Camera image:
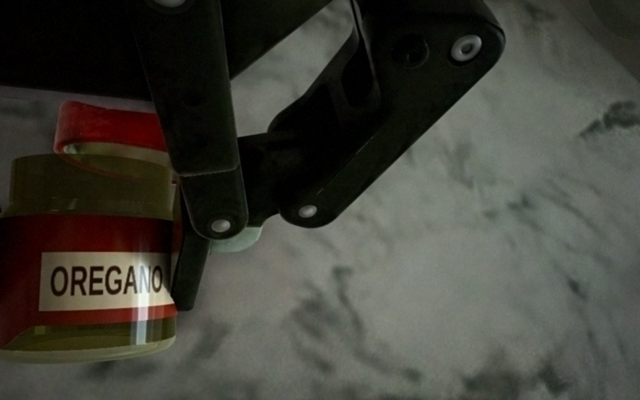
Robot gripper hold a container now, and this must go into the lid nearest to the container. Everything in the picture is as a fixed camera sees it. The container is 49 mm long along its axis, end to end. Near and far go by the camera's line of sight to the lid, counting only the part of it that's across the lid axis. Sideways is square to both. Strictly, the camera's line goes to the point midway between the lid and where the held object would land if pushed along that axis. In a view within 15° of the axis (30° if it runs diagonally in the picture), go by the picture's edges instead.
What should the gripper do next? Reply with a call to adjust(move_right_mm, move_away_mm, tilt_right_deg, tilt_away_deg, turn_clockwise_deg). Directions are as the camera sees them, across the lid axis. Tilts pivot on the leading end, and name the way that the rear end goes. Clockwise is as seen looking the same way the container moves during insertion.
adjust(10.6, 1.2, -7, -3, 0)
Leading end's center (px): (95, 169)
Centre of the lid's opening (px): (137, 165)
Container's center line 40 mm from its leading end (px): (90, 318)
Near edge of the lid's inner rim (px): (143, 146)
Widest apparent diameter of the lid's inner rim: 153 px
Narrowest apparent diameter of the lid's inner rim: 35 px
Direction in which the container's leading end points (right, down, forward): [-0.02, -0.99, 0.13]
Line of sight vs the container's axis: 79°
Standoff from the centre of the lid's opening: 3.3 mm
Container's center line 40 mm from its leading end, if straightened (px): (69, 318)
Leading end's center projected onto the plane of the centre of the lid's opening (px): (97, 157)
